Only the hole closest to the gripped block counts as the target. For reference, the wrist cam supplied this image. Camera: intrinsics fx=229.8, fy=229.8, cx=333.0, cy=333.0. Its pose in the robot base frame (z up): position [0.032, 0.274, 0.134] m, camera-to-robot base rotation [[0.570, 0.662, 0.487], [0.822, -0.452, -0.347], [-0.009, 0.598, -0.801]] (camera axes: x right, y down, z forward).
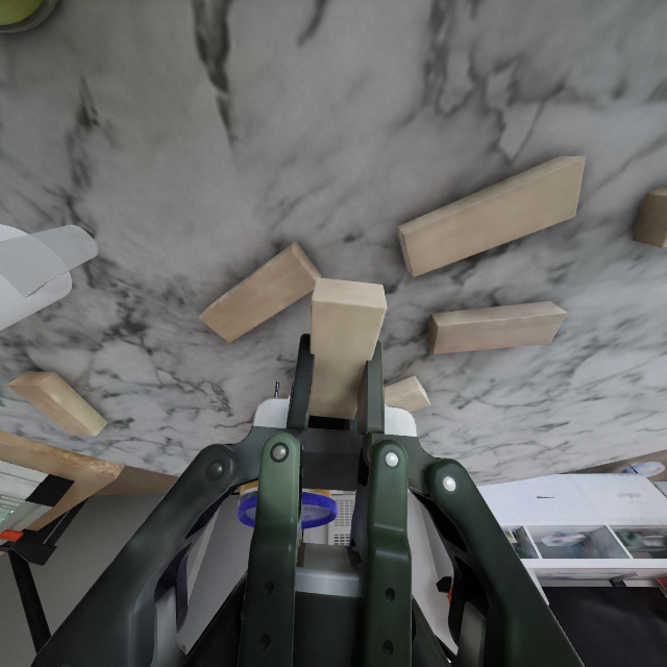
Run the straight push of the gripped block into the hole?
No. Tilt the gripped block's back end 6° away from the viewer, pivoting on its leading end. Twist it 2° anticlockwise, as seen from its back end. Move the gripped block 1.8 mm to the left and 2.8 mm toward the viewer. Then slide it straight in.
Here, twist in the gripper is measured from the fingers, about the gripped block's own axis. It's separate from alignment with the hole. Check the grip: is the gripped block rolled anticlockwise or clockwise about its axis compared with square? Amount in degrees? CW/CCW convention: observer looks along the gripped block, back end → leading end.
clockwise, 2°
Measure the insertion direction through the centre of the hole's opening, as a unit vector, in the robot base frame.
[0.76, -0.66, 0.00]
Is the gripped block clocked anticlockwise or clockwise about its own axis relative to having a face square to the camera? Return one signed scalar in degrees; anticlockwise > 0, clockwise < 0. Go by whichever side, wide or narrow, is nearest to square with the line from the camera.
+4
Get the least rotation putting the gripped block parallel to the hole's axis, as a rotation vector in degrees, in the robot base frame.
[-4, -4, -1]
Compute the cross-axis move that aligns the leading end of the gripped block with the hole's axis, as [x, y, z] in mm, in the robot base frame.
[-1.4, -1.6, 2.6]
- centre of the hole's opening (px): (327, 416)
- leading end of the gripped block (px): (332, 405)
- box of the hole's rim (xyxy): [303, 403, 350, 430]
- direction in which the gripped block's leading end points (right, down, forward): [-0.08, 0.74, 0.67]
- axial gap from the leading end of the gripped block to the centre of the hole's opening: 6.6 mm
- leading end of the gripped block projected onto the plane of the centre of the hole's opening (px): (330, 412)
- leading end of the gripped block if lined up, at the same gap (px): (328, 409)
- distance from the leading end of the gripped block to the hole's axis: 3.3 mm
